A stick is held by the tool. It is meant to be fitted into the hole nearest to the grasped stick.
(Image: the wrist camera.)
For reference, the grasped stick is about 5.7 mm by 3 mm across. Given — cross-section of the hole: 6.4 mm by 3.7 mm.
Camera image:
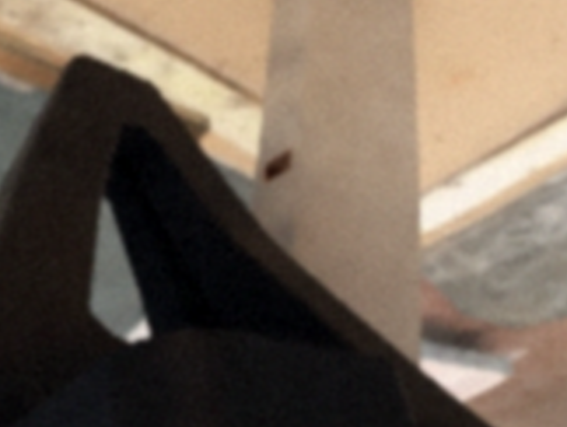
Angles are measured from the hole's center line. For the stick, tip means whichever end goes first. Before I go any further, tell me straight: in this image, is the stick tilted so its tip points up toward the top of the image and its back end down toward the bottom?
Yes

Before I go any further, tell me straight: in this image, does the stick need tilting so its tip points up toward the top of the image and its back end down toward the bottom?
No

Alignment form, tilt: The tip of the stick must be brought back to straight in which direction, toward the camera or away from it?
The tip must be brought back 7.1° toward the camera.

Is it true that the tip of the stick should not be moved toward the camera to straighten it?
No
